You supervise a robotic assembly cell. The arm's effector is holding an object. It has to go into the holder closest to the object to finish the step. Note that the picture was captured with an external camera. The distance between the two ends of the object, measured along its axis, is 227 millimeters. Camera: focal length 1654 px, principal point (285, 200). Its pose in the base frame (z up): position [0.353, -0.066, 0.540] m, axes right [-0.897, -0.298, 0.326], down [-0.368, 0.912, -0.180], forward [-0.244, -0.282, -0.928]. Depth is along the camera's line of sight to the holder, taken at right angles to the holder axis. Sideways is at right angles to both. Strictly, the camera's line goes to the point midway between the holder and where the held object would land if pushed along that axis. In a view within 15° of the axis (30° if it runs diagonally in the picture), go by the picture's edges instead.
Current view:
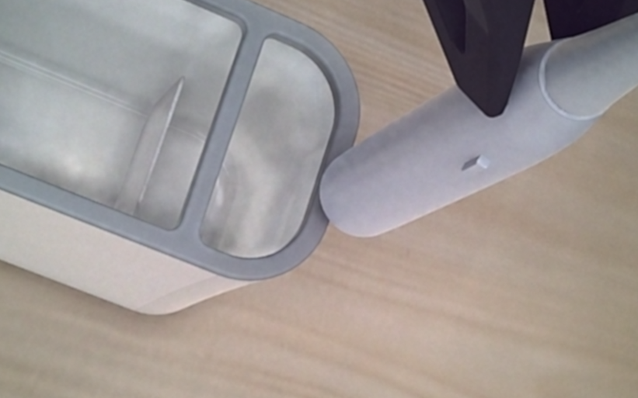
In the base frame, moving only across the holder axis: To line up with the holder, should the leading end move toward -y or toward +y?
-y

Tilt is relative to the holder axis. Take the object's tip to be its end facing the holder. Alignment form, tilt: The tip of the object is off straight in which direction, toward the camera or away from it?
The tip is off straight by 5° away from the camera.

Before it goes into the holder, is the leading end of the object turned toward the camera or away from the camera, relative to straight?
away

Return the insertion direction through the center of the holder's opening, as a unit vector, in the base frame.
[0.00, 0.00, -1.00]

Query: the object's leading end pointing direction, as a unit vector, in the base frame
[-0.06, -0.06, -1.00]

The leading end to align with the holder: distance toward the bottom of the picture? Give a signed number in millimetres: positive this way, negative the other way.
-21.6

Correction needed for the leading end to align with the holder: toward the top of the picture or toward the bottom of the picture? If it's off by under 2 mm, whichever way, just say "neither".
up

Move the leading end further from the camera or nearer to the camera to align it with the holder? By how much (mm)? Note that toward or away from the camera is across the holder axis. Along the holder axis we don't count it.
nearer, 12.8 mm

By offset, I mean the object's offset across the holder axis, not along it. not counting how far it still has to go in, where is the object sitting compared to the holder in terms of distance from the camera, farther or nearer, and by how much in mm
farther, 12.8 mm
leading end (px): (360, 194)
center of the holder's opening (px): (279, 151)
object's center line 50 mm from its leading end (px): (418, 163)
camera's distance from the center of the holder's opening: 46.3 cm
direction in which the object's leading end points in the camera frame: [-0.25, 0.15, 0.96]
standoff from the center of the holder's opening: 5.4 mm
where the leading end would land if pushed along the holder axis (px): (353, 198)
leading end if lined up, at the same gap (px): (285, 147)
